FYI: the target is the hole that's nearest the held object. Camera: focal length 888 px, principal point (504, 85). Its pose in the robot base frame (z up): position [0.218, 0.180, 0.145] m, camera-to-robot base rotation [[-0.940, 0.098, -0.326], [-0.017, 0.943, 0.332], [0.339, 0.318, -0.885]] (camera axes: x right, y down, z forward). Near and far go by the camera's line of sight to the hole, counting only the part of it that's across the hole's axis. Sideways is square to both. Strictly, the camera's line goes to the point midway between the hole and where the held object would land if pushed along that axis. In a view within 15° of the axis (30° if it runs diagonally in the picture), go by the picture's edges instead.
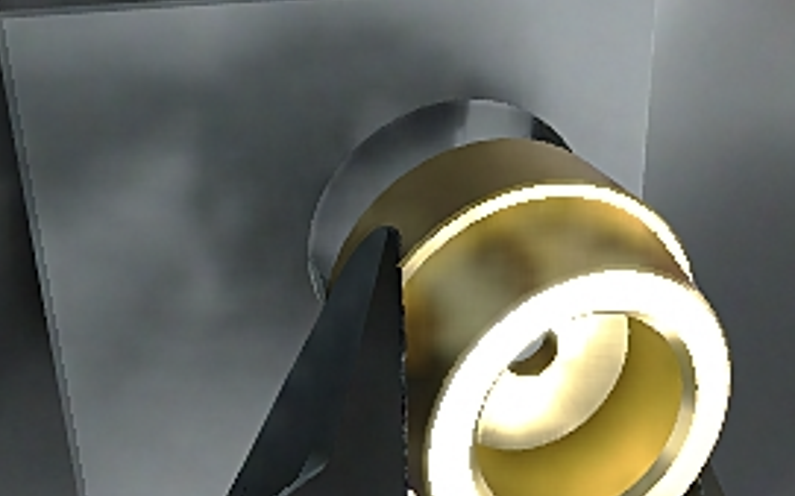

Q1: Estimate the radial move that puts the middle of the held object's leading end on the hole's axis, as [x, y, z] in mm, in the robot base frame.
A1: [-1.7, 2.5, 0.0]

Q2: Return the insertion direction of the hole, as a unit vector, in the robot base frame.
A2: [0.00, 0.00, -1.00]

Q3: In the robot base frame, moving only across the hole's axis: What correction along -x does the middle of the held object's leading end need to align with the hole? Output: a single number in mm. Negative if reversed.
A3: 1.7

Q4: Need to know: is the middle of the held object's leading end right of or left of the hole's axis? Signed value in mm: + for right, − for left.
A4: -0.3

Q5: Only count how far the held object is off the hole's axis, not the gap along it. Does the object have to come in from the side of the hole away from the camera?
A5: No

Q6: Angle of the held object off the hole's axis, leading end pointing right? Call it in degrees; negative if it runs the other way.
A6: -4

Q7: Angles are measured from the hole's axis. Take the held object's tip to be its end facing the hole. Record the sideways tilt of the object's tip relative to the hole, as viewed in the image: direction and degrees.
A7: Left, 4°

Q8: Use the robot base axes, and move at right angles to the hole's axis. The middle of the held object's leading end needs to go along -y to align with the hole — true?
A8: no

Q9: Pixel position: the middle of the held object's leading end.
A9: (488, 294)

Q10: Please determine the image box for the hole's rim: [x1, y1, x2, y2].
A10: [309, 99, 588, 361]

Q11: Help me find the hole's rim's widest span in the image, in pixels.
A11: 293 px

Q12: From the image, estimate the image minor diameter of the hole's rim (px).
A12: 244 px

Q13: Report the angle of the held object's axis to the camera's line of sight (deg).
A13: 35°

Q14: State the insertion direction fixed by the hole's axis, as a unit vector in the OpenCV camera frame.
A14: [-0.34, -0.32, 0.89]

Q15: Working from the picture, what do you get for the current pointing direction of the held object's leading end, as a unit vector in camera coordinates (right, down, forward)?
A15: [-0.37, -0.25, 0.89]

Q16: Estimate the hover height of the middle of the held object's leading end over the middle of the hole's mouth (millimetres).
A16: 19.2 mm

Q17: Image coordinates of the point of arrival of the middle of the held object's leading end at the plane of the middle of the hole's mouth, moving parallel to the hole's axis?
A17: (444, 222)
